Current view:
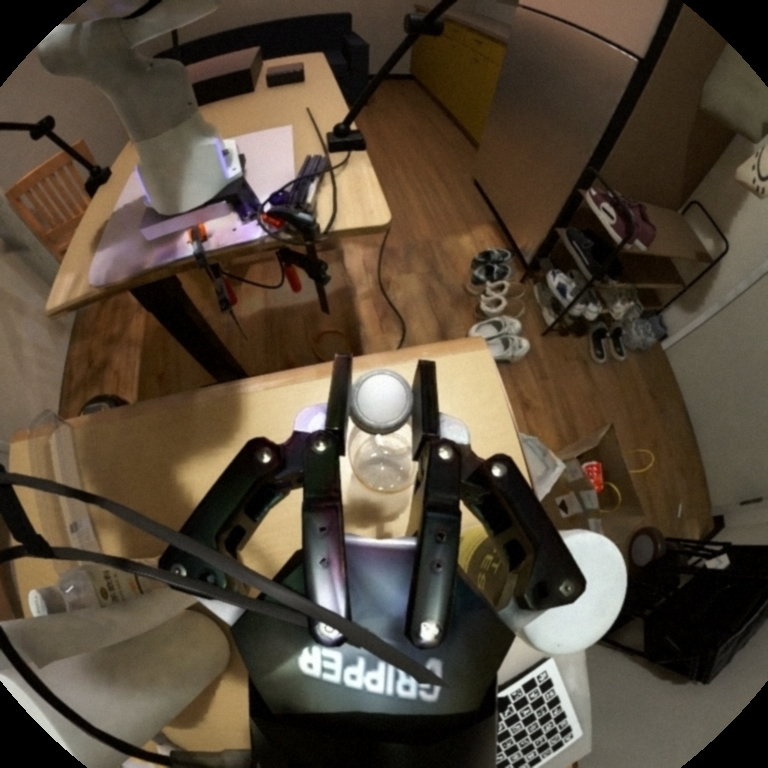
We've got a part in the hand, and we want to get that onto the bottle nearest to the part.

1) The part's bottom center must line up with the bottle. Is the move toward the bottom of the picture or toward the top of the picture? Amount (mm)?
2 mm down
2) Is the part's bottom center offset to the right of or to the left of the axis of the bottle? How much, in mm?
11 mm left
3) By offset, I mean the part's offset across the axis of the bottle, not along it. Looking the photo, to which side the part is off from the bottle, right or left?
Left
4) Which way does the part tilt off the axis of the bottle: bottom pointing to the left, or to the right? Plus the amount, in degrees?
1° left
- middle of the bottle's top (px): (396, 432)
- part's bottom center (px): (380, 402)
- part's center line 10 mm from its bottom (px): (381, 399)
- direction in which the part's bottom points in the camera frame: [-0.07, 0.21, 0.97]
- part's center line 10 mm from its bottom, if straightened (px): (381, 395)
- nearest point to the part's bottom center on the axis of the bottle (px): (405, 406)
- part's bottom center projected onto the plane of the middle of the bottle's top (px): (377, 429)
